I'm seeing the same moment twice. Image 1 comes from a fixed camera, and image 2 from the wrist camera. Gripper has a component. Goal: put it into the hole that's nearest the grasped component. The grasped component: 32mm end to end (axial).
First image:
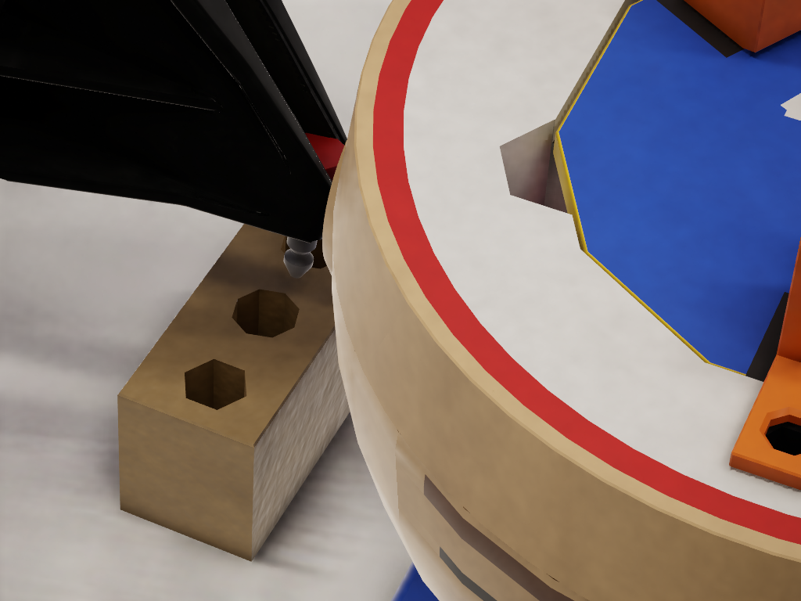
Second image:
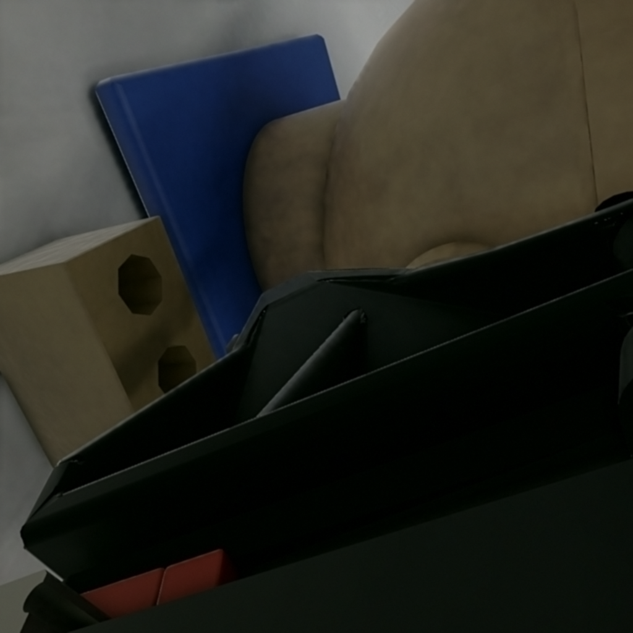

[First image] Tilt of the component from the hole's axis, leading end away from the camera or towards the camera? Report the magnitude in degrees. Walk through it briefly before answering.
If it were straight, the component would be seen about 45° from end-on
It's seen about 53° from end-on
Its rear end leans 53 - 45 = 8° away from the camera, so its leading end points towards the camera
=> towards, 8°
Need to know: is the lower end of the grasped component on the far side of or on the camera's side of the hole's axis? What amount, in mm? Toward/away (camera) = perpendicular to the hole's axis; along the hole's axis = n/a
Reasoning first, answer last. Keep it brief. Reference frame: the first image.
The first image: leading end at (295, 275), hole at (265, 313)
The second image: leading end at (228, 350), hole at (178, 373)
Let g be the gap along the axis, d the offset away from the first image's camera, and s the offset to the right in the first image
s ≈ 5.9 mm
In the first image it looks 7.8 mm out along the axis: 0.7 g + 0.72 d = 7.8
In the second image it looks 11.6 mm out along the axis: 0.75 g - 0.53 d + 0.4 s = 11.6
Solving: g = 11.8 mm, d = -0.7 mm
=> camera's side, 0.7 mm
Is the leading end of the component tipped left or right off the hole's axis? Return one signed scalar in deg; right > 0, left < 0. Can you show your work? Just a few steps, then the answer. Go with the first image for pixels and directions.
Leading end at (295, 275)
30 mm back along its center line: (317, 155)
If it were straight, that would be at (299, 167)
The difference has a component of 17.4 px right
At about 5.08 px/mm, that's 17.4 / 5.08 = 3.4 mm
Its rear end leans asin(3.4 / 30) = 7° that way, so its leading end points left
=> -7
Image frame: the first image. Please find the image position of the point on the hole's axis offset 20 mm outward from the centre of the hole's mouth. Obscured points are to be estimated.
(267, 243)
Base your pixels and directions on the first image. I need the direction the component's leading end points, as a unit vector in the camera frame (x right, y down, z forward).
[-0.16, 0.78, 0.60]
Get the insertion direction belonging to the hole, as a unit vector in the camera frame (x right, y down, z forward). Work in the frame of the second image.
[-0.88, 0.10, 0.47]
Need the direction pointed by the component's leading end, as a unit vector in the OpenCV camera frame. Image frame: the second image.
[-0.83, 0.27, 0.48]
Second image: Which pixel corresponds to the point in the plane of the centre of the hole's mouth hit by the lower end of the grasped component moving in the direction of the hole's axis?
(188, 354)
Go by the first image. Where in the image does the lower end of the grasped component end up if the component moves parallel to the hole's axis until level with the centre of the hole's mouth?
(294, 316)
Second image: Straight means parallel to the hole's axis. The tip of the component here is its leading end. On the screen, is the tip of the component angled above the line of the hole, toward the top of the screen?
No
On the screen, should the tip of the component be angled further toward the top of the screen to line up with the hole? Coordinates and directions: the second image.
Yes
